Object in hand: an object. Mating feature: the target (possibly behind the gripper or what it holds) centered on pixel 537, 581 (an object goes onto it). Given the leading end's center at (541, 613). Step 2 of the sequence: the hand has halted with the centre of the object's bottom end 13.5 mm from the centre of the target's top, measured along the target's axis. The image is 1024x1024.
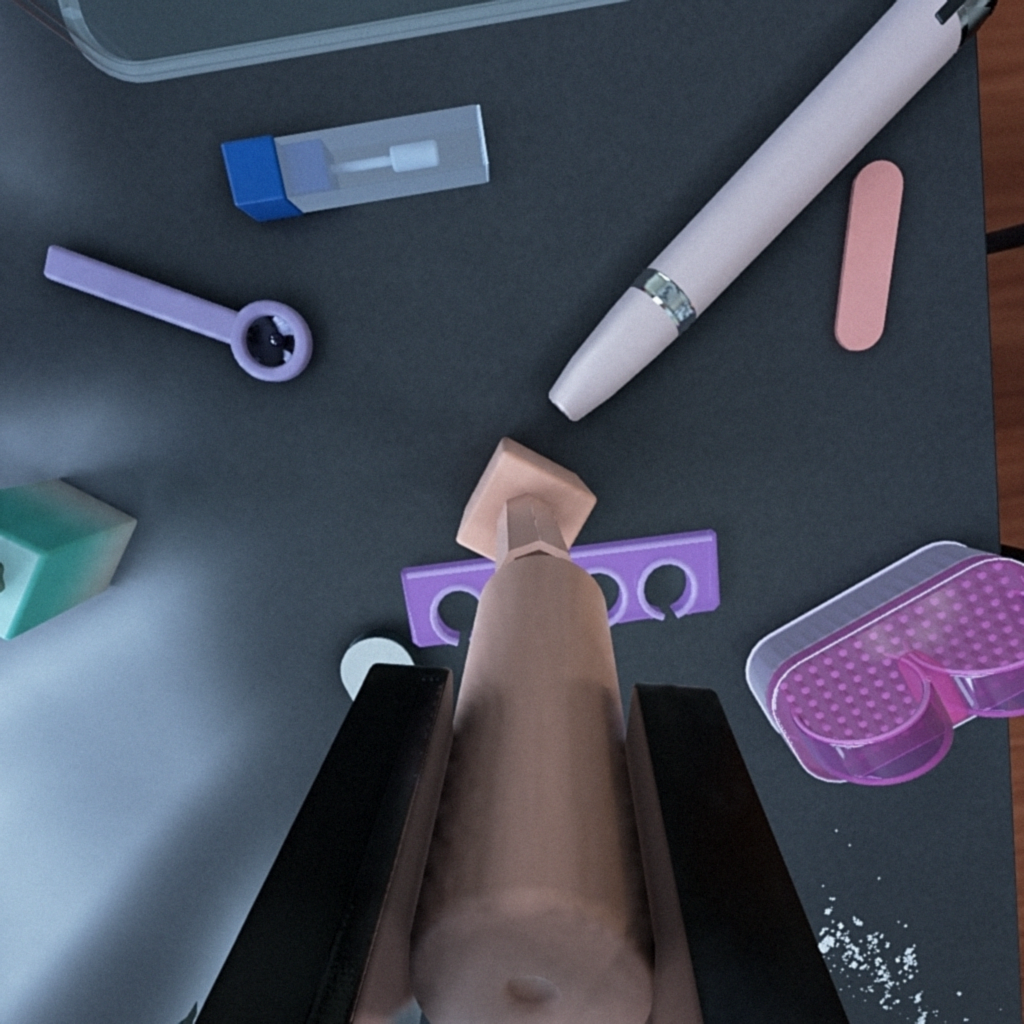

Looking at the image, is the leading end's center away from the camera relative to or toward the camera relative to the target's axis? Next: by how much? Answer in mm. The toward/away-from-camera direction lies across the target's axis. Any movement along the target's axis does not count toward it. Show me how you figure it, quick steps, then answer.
Leading end at (541, 613), target at (537, 581)
Gap along the axis ≈ 13.5 mm
Pushed straight on, it lands at (536, 581)
Its miss has a component of 0.2 px away from the camera
Scale that way ≈ 5.84 px/mm
Offset = 0.2 / 5.84 = 0.0 mm
Final answer: 0.0 mm
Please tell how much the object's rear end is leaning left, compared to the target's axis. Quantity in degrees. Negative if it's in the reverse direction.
6
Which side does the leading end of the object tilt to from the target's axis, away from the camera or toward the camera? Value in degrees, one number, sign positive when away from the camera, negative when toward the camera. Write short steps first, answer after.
If it were straight, the object would be seen about 23° from end-on
It's seen about 30° from end-on
Its rear end leans 30 - 23 = 7° away from the camera, so its leading end points toward the camera
Final answer: -7
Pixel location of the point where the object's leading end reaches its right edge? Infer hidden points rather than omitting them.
(606, 605)
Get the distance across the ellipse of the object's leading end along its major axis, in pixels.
129 px
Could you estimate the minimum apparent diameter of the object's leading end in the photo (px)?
112 px
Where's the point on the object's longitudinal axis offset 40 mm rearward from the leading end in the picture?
(534, 887)
